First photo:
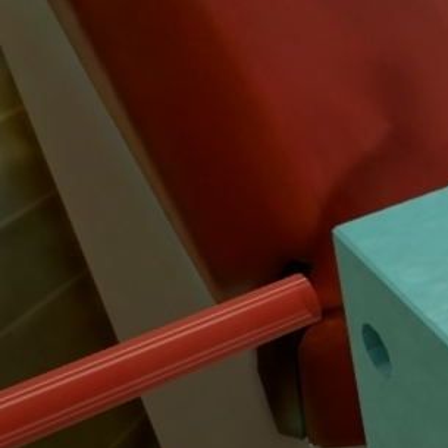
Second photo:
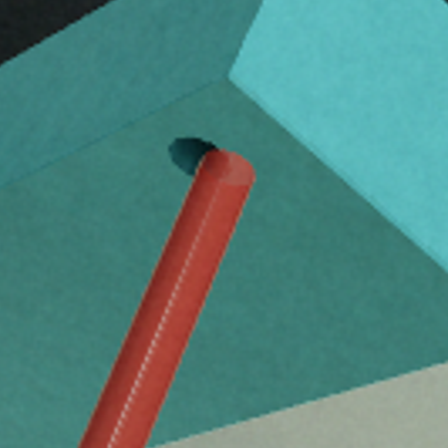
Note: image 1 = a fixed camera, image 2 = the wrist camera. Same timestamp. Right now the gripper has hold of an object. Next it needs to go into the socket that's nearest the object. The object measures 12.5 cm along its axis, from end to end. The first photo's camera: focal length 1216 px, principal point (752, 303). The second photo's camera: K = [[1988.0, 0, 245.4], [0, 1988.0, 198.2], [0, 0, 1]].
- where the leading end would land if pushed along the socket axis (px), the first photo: (359, 276)
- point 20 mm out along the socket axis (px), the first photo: (202, 424)
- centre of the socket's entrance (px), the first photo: (376, 350)

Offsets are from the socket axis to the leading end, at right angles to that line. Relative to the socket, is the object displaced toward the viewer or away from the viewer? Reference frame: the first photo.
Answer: Toward the viewer

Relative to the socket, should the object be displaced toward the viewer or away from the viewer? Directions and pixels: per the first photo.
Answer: Away from the viewer
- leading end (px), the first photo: (308, 296)
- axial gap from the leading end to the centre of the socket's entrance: 6.0 mm
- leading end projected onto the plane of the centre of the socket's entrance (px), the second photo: (249, 122)
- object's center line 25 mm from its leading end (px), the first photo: (64, 396)
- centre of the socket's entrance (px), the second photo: (199, 159)

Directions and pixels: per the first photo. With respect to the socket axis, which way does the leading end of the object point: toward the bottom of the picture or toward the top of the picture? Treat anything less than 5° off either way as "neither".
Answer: neither

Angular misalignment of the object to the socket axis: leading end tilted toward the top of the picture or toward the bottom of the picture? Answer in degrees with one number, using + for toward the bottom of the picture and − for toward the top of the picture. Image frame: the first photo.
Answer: -1
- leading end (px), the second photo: (228, 167)
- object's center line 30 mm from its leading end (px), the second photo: (119, 428)
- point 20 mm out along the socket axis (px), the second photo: (128, 314)
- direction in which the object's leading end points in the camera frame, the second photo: [0.32, -0.77, 0.55]

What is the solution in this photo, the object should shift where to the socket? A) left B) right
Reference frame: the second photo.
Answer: A

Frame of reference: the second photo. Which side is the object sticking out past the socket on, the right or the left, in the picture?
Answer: right
